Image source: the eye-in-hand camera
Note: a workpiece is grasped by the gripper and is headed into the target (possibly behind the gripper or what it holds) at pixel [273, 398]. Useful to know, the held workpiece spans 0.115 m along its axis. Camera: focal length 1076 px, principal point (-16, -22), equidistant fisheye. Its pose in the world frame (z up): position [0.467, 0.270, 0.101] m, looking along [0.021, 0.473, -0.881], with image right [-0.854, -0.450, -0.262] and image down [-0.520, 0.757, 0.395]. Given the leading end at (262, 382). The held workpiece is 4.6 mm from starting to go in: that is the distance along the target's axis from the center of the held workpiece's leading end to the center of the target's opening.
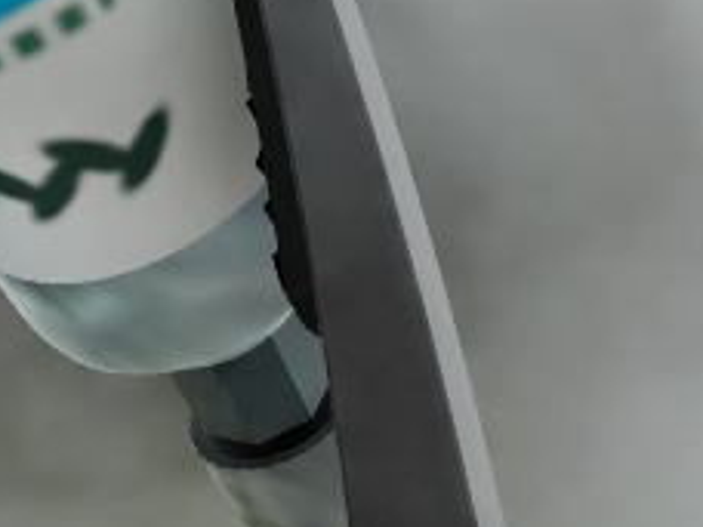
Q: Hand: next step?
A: Tilt the workpiece's back end 8° away from the viewer, pivoting on its leading end. Move the workpiece 1.5 mm away from the viewer. Then push it straight in.
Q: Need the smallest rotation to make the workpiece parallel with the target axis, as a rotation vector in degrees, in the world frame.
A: [4, 7, 4]
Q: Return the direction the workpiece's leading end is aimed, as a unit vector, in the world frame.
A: [-0.81, 0.57, -0.14]
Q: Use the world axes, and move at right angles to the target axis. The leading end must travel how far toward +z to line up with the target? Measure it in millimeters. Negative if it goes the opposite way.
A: -1.5
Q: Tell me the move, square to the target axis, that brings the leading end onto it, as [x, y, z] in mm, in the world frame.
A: [0.2, 0.3, -1.5]
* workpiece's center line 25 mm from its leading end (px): (193, 258)
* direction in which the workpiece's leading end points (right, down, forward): [0.47, 0.80, 0.38]
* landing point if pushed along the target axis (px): (275, 405)
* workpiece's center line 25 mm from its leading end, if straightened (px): (183, 243)
